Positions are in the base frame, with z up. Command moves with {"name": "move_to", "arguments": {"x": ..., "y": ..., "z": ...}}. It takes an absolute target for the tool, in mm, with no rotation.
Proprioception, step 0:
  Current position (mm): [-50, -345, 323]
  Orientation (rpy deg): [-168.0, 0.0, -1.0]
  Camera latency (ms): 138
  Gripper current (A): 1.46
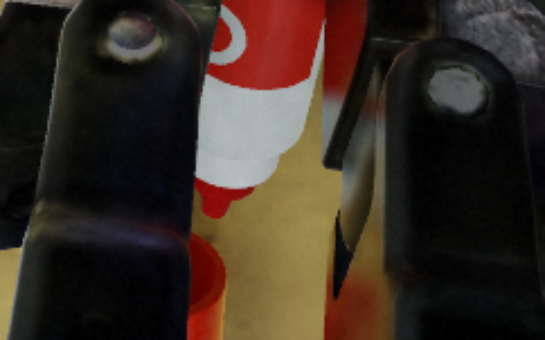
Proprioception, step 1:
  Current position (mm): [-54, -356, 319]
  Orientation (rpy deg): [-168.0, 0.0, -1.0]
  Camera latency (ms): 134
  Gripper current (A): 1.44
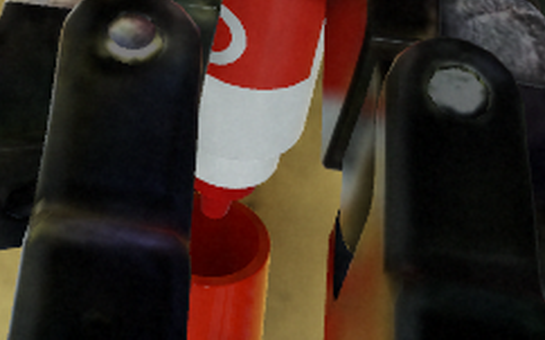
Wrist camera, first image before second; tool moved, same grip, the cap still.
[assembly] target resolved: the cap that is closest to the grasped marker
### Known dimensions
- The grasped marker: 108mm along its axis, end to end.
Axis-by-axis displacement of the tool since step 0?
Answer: [-4, -11, -4]
